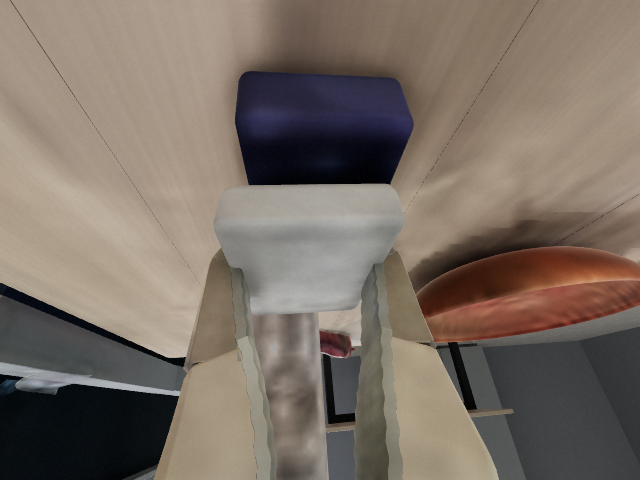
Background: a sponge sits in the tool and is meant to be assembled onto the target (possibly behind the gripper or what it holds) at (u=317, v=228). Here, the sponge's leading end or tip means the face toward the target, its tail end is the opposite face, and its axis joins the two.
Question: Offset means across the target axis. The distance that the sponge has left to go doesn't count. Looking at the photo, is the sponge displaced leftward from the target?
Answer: Yes
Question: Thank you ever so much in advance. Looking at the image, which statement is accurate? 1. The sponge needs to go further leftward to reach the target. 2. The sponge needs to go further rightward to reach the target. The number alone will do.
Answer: 2
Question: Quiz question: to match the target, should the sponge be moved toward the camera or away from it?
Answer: Away from it
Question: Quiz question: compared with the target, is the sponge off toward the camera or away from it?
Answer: Toward it
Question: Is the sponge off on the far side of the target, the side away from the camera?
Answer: No
